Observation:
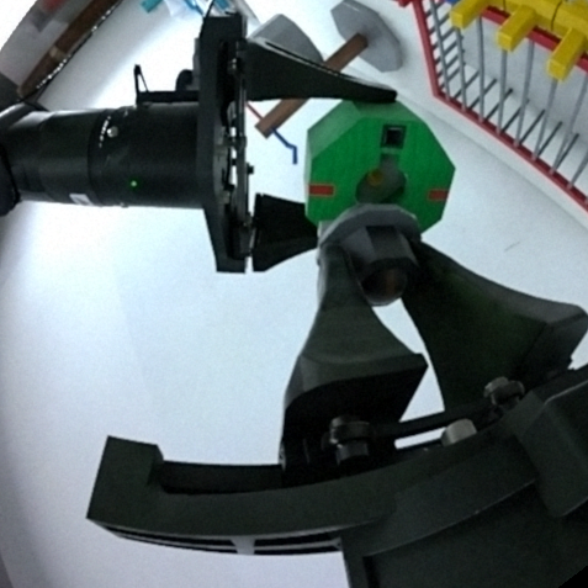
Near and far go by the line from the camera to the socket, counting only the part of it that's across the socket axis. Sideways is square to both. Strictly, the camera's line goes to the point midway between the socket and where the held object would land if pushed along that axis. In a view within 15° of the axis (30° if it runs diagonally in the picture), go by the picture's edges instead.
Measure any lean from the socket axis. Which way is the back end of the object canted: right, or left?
It's canted right.

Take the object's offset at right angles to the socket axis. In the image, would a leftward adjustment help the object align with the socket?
No

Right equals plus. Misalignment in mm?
-14 mm

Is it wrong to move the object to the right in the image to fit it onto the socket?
No

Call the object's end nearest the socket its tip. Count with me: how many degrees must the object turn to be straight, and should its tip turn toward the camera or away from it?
8.5 degrees, away from the camera.

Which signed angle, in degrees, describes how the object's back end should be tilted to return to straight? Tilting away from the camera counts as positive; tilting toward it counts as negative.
-8.5°

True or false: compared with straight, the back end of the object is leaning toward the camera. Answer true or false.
false
